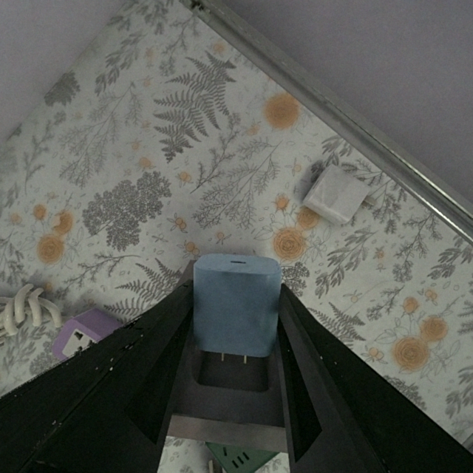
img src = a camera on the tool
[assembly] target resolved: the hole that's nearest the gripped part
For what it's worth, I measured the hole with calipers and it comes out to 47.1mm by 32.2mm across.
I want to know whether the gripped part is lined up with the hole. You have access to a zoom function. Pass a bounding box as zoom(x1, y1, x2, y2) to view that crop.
zoom(140, 210, 370, 440)
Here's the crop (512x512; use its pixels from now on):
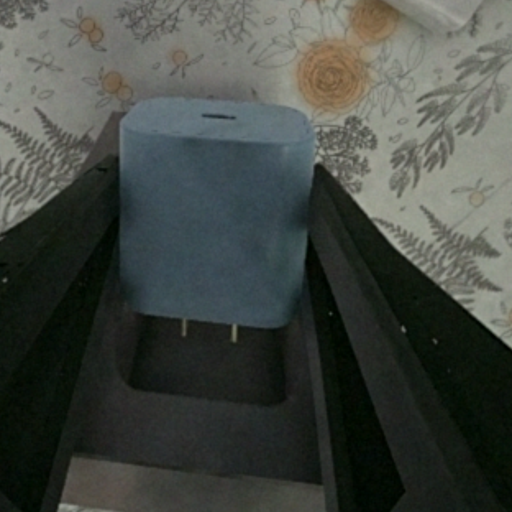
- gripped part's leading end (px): (209, 330)
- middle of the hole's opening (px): (209, 321)
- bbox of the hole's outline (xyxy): [112, 258, 302, 406]
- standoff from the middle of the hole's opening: 0.9 mm
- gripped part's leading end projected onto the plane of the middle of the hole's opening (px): (209, 332)
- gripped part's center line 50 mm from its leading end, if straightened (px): (213, 190)

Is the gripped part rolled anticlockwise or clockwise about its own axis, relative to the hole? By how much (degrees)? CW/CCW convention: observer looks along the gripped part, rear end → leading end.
clockwise, 1°

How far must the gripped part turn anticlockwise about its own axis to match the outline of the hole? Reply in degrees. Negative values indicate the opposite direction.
1

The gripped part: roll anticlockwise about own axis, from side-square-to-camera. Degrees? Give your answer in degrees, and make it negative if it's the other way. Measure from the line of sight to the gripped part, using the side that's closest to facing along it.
-4

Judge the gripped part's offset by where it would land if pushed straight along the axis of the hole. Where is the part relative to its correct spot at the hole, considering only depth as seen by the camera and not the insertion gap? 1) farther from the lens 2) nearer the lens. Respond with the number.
2

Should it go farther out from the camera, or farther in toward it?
Farther out from the camera, 2.8 mm.

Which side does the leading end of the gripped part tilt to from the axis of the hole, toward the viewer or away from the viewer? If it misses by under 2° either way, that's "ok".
toward

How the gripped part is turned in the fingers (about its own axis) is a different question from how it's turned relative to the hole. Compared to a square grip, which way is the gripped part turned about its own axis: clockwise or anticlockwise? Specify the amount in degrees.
clockwise, 1°
